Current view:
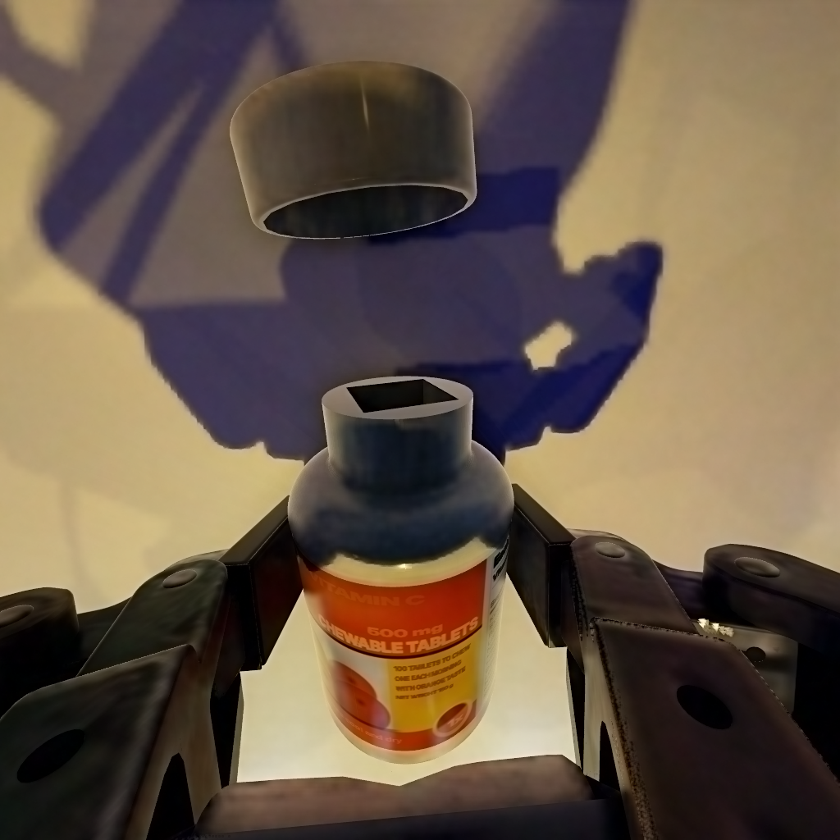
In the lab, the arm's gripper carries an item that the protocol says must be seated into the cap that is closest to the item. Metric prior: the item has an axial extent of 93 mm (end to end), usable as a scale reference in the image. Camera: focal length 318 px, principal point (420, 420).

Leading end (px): (398, 392)
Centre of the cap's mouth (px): (368, 217)
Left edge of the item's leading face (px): (322, 396)
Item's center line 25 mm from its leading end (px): (402, 484)
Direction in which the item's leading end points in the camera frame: [-0.02, -0.93, -0.36]
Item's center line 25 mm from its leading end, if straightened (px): (412, 482)
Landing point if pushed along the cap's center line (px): (371, 220)

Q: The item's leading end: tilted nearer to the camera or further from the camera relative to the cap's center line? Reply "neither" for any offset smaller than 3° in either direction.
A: neither

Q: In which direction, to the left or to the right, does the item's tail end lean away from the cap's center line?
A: Left

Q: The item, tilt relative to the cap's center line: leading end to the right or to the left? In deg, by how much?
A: 6° right
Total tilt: 6°
